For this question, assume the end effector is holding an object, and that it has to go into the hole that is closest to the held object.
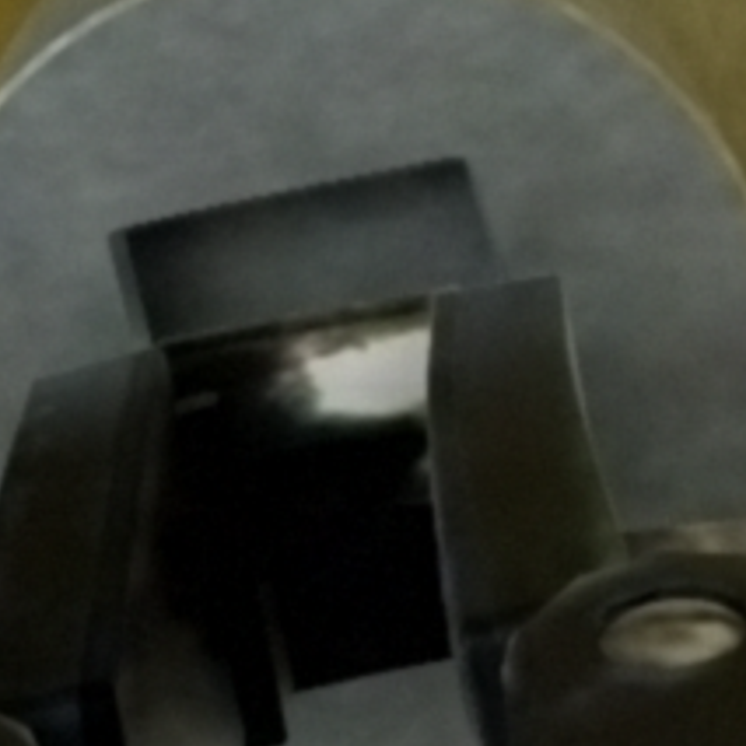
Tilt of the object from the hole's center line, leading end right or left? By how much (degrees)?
right, 2°
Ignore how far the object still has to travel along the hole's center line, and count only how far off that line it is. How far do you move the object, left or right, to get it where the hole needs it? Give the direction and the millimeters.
0.6 mm left
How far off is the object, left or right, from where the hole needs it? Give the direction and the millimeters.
0.6 mm right
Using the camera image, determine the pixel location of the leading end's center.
[352, 488]
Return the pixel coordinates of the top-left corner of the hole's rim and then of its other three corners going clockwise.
[105, 229], [480, 149], [569, 554], [205, 630]
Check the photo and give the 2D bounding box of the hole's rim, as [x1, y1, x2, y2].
[105, 149, 569, 630]
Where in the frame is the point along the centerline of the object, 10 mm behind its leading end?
[348, 569]
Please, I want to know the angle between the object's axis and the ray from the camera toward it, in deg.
23°
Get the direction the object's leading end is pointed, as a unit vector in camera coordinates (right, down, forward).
[0.02, -0.18, 0.98]
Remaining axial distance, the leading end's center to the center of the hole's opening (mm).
14.1 mm
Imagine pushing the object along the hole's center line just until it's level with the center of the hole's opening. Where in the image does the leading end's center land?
[351, 390]
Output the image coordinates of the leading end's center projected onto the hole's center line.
[341, 493]
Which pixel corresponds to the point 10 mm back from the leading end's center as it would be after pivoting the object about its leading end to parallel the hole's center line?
[354, 571]
